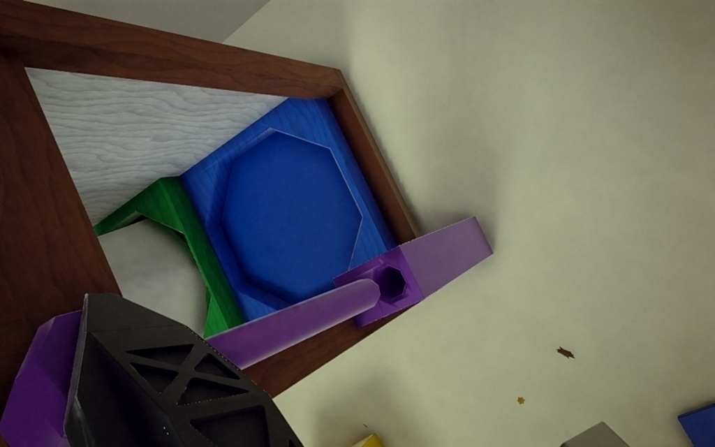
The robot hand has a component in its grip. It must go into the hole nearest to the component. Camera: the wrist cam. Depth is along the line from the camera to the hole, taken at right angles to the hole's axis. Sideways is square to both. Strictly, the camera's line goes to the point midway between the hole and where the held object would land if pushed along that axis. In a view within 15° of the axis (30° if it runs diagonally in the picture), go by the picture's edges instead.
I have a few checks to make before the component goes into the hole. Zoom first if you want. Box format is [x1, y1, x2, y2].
[290, 230, 430, 370]
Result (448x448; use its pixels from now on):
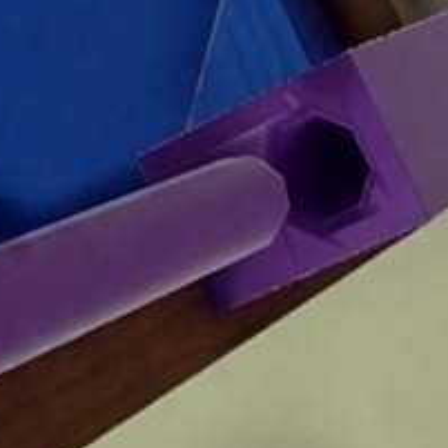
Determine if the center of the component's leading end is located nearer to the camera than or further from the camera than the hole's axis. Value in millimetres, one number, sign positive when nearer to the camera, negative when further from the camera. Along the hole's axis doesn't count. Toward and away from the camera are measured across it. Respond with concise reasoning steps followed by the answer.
Leading end at [258, 195], hole at [314, 170]
Gap along the axis ≈ 14.3 mm
Pushed straight in, it lands at [316, 166]
Its miss has a component of 4.0 px nearer to the camera
Scale that way ≈ 8.2 px/mm
Offset = 4.0 / 8.2 = 0.5 mm
=> 0.5
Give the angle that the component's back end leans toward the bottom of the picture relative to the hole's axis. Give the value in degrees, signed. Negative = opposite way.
-2
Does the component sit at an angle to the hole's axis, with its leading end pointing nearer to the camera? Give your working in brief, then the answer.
If it were straight, the component would be seen about 29° from end-on
It's seen about 31° from end-on
Its back end leans 31 - 29 = 2° further from the camera, so its leading end points nearer to the camera
=> yes
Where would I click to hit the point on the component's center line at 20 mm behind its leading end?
[155, 240]
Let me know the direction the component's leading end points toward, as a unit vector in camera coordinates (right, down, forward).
[0.50, -0.11, 0.86]
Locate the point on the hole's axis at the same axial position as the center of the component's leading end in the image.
[256, 200]
